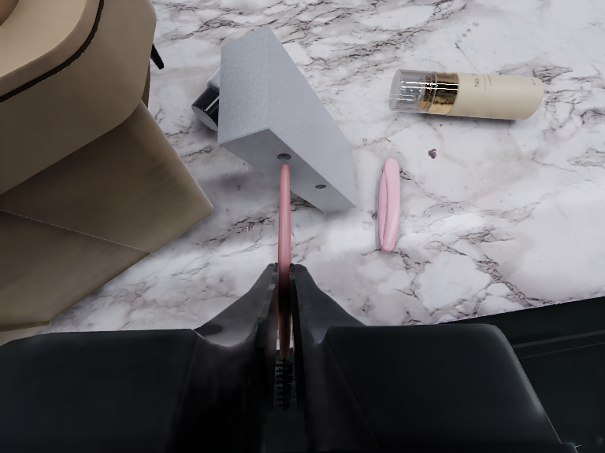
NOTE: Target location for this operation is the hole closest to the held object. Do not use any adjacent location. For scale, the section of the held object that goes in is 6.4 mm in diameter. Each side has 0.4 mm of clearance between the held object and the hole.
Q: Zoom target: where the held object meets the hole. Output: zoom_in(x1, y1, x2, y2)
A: zoom_in(240, 130, 340, 230)
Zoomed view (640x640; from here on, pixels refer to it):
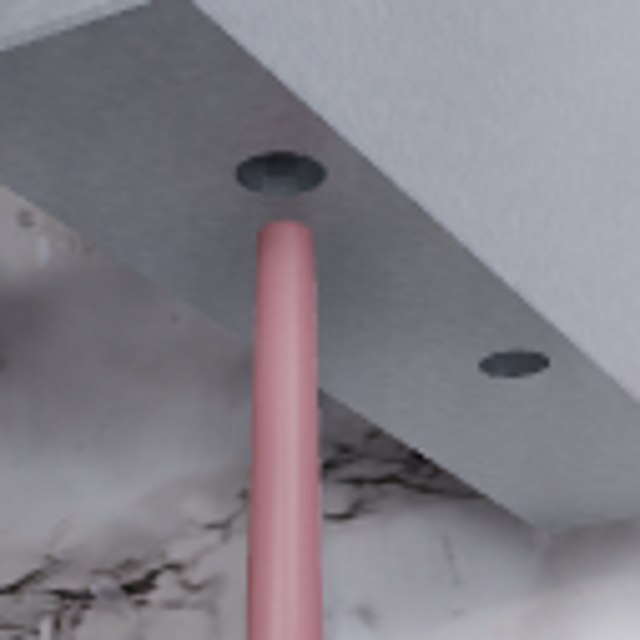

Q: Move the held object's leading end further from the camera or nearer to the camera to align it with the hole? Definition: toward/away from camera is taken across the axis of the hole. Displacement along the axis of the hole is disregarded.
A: Nearer

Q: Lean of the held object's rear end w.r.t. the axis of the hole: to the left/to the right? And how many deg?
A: Left, 1 deg

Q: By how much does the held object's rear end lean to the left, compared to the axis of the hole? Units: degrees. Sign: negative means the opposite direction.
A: 1

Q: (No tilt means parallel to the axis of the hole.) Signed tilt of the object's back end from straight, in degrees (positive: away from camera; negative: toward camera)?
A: +4°

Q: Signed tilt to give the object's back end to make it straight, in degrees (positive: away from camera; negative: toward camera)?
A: -4°
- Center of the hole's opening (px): [280, 174]
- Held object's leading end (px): [285, 226]
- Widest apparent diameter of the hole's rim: 91 px
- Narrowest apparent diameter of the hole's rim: 43 px
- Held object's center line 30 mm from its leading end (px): [284, 585]
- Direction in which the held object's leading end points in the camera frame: [-0.01, -0.98, 0.18]
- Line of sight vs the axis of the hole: 63 deg
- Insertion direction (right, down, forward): [-0.03, -0.97, 0.25]
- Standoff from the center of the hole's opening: 1.5 mm
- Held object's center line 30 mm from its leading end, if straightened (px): [292, 578]
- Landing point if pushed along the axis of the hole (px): [284, 210]
